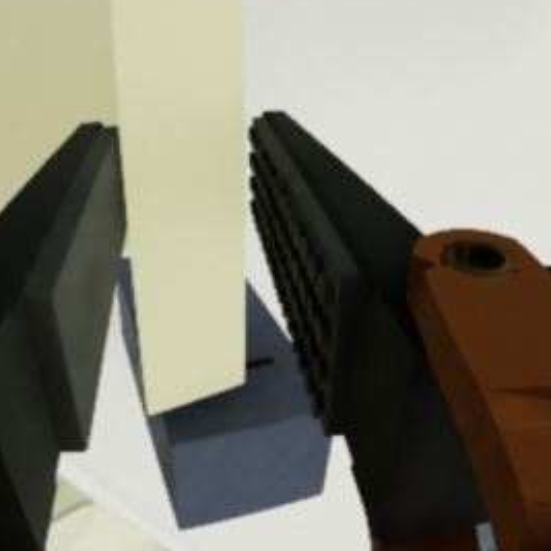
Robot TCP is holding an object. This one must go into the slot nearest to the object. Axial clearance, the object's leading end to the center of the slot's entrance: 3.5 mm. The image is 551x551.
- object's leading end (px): (197, 398)
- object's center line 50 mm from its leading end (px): (188, 202)
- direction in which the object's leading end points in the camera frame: [0.04, 0.92, 0.38]
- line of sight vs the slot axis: 51°
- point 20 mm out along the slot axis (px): (227, 306)
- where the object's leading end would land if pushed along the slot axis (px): (197, 409)

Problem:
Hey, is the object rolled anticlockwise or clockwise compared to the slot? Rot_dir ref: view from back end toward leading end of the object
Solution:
anticlockwise

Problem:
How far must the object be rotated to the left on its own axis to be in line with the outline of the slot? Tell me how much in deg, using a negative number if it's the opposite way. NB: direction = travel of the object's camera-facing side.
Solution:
11

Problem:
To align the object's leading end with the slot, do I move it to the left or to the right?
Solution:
right

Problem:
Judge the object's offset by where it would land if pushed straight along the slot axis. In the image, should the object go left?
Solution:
No

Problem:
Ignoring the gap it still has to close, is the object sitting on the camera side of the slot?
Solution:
Yes

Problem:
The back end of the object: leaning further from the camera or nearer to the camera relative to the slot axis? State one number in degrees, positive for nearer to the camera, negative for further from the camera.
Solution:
0

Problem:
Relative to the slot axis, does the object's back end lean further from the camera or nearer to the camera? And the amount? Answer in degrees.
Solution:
0°

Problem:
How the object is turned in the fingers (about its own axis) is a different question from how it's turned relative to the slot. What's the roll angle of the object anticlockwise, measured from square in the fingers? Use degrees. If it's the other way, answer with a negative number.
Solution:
24
